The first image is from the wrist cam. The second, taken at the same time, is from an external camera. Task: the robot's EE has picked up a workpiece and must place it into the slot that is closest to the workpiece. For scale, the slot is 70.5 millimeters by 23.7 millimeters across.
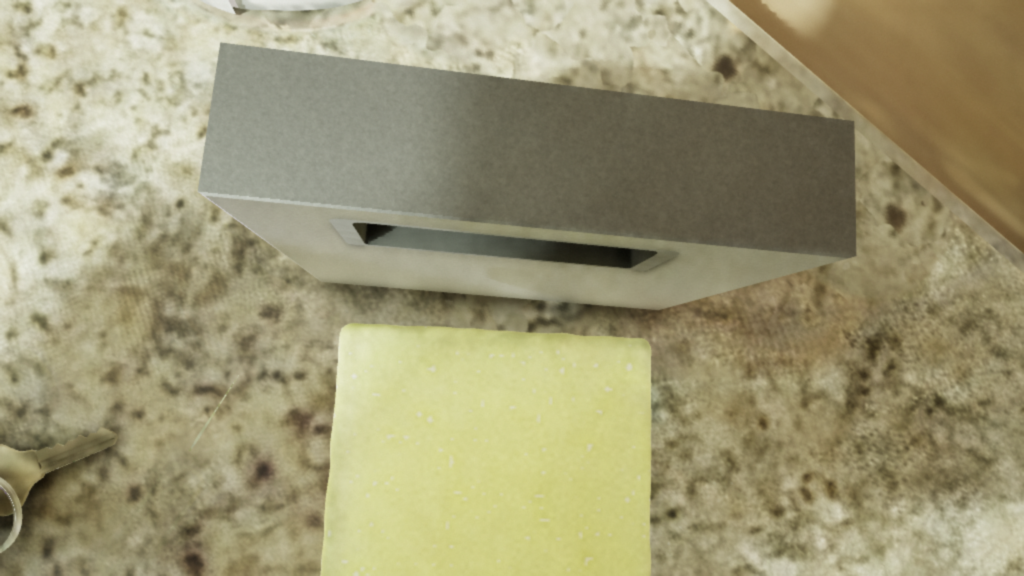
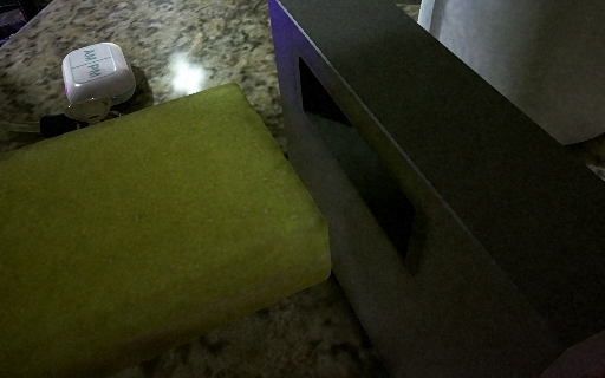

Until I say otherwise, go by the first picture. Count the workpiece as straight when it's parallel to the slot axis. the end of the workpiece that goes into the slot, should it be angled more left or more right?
right

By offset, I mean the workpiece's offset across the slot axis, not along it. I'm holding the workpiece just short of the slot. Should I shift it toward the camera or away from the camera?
I should shift it away from the camera.

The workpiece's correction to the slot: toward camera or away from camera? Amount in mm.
Away from camera, 1.8 mm.

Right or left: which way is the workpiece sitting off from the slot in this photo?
left
